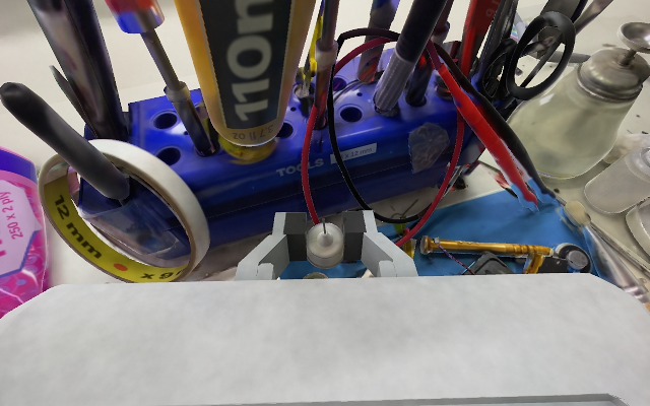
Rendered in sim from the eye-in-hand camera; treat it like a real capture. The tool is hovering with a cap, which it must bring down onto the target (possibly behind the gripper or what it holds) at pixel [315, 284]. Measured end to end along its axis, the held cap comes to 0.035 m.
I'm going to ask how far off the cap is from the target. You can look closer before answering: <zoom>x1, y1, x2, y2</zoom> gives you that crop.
<zoom>260, 220, 380, 340</zoom>
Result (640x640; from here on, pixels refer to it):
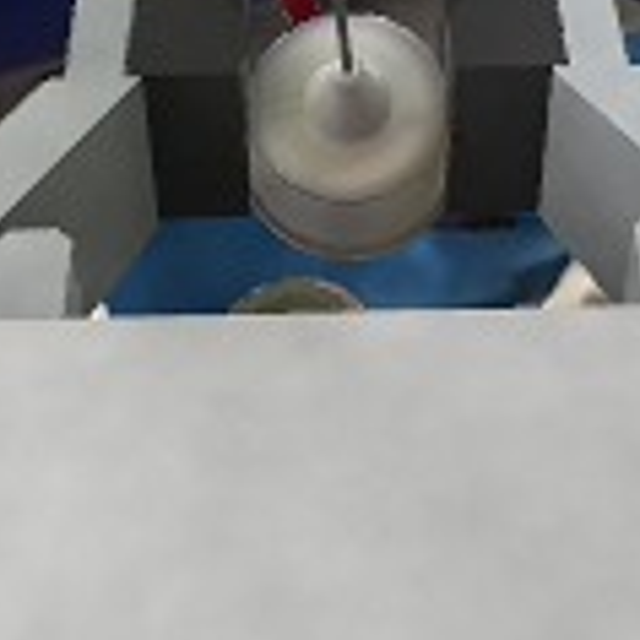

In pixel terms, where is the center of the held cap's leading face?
[348, 155]

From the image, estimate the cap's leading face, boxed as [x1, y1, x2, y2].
[241, 58, 455, 259]

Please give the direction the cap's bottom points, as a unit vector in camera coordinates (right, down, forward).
[0.00, 0.49, 0.87]

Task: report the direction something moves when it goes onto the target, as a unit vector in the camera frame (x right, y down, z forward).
[0.00, 0.49, 0.87]

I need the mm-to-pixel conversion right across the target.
9.5

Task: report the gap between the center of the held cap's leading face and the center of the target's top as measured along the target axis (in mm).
32.1 mm

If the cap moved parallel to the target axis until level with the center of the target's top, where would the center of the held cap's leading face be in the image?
[348, 263]

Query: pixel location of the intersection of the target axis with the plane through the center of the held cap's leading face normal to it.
[285, 244]

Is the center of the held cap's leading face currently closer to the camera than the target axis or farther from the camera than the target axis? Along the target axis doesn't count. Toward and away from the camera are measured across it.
farther

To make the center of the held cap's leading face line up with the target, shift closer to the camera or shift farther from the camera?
closer

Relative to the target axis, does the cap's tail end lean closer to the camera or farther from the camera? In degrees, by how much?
0°

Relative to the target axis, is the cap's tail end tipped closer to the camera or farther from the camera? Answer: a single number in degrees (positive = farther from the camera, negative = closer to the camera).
0
